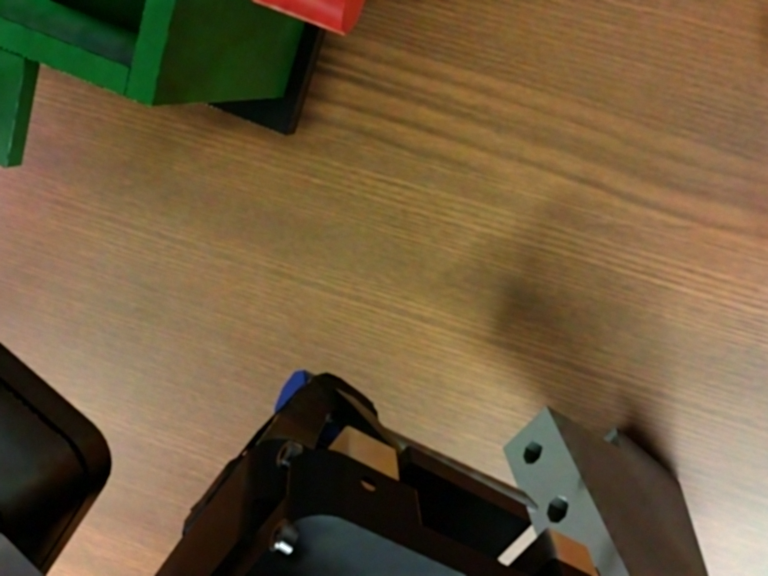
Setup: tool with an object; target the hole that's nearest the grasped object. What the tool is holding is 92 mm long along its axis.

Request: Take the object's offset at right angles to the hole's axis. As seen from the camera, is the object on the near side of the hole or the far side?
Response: near
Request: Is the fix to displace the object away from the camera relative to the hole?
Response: Yes
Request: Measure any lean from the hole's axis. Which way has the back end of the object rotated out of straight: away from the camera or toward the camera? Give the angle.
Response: Away from the camera, 3°
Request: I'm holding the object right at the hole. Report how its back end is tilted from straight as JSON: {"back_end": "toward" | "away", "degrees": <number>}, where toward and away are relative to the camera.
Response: {"back_end": "away", "degrees": 3}
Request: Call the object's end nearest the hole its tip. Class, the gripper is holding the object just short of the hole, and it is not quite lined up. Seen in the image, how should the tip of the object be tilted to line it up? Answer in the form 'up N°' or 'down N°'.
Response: down 2°
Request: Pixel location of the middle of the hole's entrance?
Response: [557, 509]
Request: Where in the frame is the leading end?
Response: [536, 508]
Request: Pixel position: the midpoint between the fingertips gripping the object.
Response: [317, 408]
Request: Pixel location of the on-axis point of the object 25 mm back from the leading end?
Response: [476, 481]
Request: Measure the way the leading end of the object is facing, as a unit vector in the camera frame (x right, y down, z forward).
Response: [0.81, 0.44, 0.38]
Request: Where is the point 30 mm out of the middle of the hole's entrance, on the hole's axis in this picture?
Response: [492, 476]
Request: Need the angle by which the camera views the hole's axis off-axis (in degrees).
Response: 47
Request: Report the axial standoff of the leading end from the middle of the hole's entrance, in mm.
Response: 12.3
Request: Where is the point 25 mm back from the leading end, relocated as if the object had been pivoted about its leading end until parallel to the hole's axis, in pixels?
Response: [479, 480]
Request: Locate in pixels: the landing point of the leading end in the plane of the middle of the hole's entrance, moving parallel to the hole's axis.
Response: [562, 522]
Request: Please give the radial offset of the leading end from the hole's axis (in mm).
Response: 5.1
